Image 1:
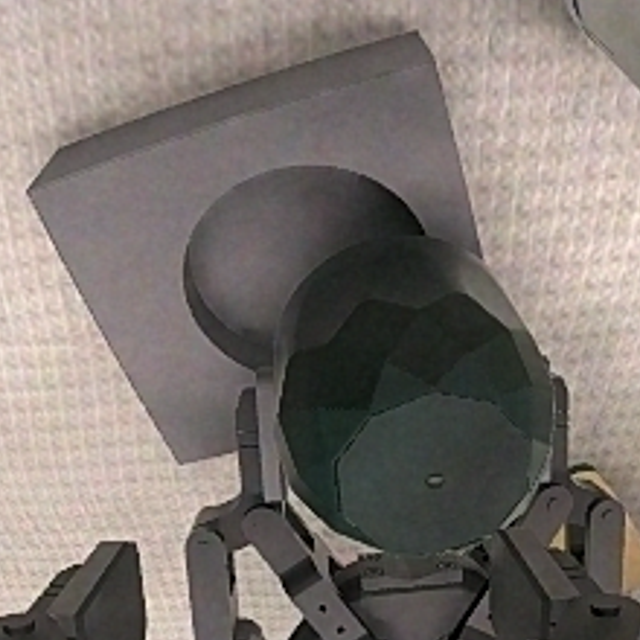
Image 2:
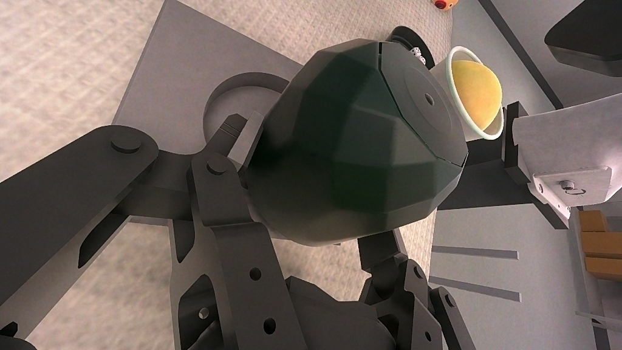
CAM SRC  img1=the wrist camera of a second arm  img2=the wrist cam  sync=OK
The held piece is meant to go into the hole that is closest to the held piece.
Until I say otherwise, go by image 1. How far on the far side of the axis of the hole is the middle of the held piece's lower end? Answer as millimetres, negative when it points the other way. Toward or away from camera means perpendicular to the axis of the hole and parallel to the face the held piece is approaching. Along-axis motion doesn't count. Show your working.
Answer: Image 1: leading end at (399, 354), hole at (309, 282)
Image 2: leading end at (312, 174), hole at (275, 131)
Let g be the gap along the axis, d the offset away from image 1's camera, and s the offset to the right in image 1
s ≈ 25.2 mm
In image 1 it looks 22.0 mm out along the axis: 0.52 g + 0.85 d - 0.09 s = 22.0
In image 2 it looks -3.2 mm out along the axis: 0.52 g - 0.82 d + 0.24 s = -3.2
Solving: g = 13.9 mm, d = 20.1 mm
Answer: +20.1
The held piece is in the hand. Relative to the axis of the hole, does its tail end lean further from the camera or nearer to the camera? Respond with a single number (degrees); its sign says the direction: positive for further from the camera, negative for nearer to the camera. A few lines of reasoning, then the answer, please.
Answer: If it were straight, the held piece would be seen about 37° from end-on
It's seen about 27° from end-on
Its tail end leans 37 - 27 = 10° nearer to the camera, so its leading end points further from the camera
Answer: -10
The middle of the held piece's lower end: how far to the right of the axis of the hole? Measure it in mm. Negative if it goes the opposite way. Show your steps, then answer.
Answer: Leading end at (399, 354), hole at (309, 282)
Gap along the axis ≈ 13.8 mm
Pushed straight in, it lands at (395, 328)
Its miss has a component of 81.1 px to the right
Scale that way ≈ 3.21 px/mm
Offset = 81.1 / 3.21 = 25.3 mm
Answer: +25.3
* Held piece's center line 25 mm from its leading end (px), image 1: (410, 393)
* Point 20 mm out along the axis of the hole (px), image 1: (309, 319)
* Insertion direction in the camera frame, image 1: [-0.05, -0.56, 0.83]
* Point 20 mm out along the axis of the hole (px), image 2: (288, 116)
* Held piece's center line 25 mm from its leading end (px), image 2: (342, 154)
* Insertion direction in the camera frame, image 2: [-0.49, 0.21, 0.85]
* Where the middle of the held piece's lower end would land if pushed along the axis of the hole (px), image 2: (301, 179)
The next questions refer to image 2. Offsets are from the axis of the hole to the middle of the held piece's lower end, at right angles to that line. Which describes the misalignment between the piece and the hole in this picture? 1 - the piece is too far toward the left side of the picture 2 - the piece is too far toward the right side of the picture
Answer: 2
